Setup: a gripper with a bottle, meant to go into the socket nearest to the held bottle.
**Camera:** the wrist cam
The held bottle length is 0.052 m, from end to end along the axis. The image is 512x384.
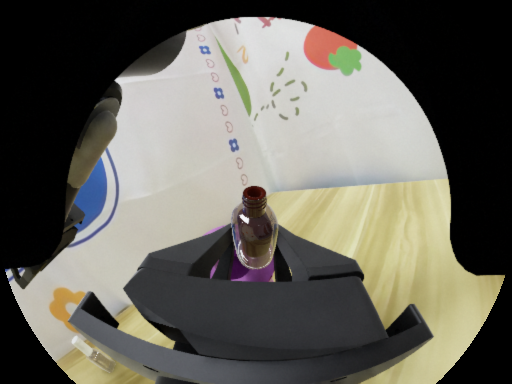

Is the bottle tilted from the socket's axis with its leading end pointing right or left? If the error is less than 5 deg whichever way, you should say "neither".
neither
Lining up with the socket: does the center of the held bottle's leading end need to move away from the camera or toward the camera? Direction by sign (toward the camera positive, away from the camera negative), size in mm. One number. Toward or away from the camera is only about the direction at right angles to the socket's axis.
-2.7
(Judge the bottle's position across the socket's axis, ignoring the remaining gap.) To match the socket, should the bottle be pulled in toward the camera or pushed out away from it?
Pushed out
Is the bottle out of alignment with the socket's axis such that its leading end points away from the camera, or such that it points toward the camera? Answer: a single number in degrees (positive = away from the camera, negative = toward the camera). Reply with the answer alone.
-5
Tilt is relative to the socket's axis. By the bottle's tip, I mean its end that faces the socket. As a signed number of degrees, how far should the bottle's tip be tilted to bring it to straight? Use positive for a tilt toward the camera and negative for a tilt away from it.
-5°
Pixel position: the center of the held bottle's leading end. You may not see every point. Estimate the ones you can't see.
(254, 250)
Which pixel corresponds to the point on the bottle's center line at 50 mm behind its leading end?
(254, 196)
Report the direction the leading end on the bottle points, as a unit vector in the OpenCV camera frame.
[-0.01, 0.79, 0.61]
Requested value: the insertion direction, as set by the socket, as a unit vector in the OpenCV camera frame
[-0.01, 0.74, 0.67]
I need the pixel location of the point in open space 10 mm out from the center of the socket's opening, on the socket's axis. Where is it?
(230, 252)
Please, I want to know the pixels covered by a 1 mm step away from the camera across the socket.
1.1
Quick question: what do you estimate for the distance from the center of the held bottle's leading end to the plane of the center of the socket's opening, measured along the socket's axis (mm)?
13.5 mm
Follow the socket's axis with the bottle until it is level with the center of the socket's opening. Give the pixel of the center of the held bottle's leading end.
(253, 259)
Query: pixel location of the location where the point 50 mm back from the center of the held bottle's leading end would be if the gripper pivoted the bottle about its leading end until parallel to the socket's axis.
(254, 201)
